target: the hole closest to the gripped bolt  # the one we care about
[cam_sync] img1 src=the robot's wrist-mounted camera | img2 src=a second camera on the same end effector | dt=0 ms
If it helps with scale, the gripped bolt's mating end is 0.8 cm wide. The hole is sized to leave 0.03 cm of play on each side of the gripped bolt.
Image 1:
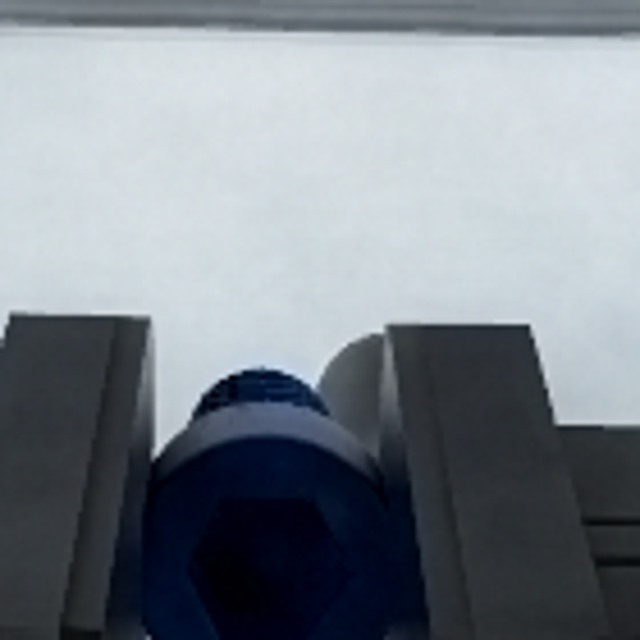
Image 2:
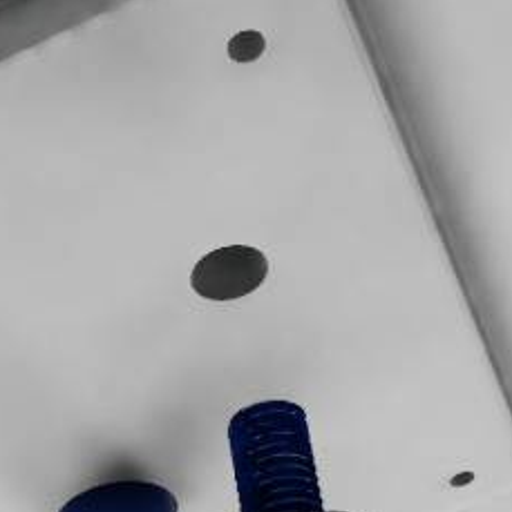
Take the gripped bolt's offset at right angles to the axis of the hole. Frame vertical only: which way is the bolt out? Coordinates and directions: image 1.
Toward the top
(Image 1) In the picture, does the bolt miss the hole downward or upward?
It misses upward in the picture.
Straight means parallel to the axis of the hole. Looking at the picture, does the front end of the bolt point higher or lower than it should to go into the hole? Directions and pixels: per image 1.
higher
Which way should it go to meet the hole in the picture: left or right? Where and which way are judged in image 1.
Right
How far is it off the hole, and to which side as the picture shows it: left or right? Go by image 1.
8 mm to the left
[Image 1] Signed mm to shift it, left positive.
-8 mm
